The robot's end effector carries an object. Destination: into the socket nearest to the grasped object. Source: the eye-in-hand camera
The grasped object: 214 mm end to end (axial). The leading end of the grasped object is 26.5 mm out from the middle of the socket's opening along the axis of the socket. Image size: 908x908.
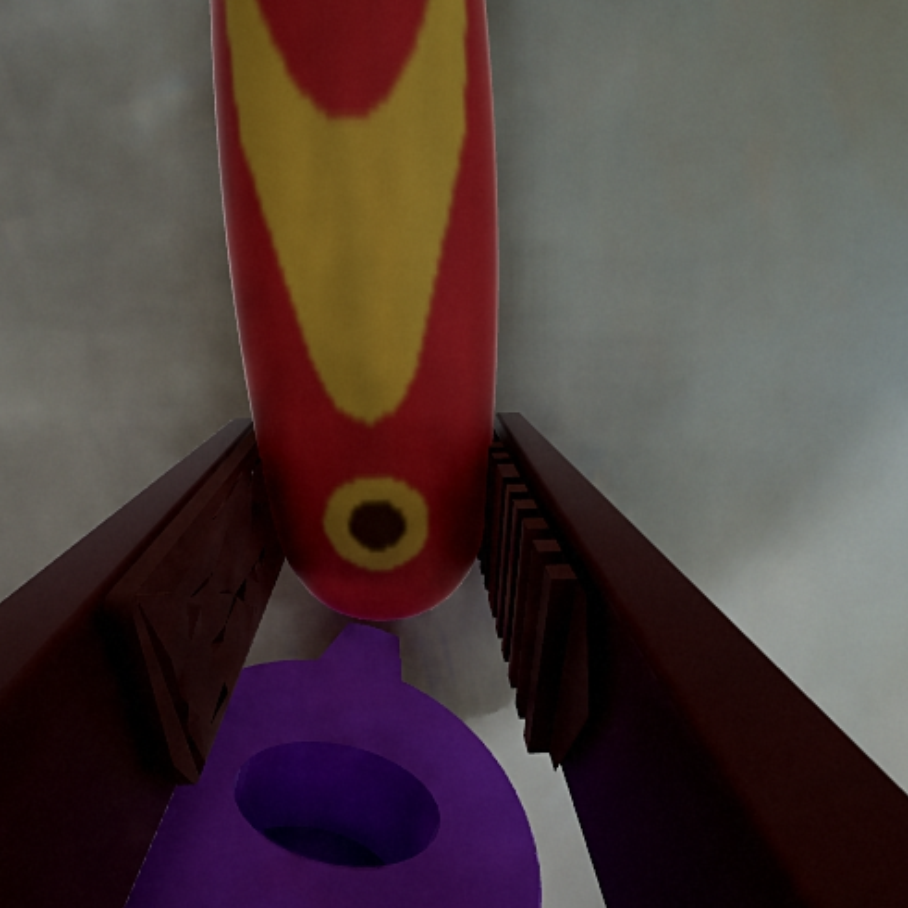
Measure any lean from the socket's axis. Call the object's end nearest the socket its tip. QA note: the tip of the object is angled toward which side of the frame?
Right
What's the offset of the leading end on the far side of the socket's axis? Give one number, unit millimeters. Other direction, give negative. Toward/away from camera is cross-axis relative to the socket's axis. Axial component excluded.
11.0
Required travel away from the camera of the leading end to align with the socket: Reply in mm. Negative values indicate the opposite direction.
-11.0
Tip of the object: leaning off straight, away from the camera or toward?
Away
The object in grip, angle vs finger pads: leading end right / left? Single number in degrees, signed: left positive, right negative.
-0.8
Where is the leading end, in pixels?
[387, 613]
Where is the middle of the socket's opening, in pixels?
[340, 797]
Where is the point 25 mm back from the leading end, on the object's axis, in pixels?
[377, 459]
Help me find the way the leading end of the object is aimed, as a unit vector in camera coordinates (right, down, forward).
[0.03, 0.93, 0.38]
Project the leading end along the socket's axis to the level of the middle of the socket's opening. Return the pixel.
[343, 739]
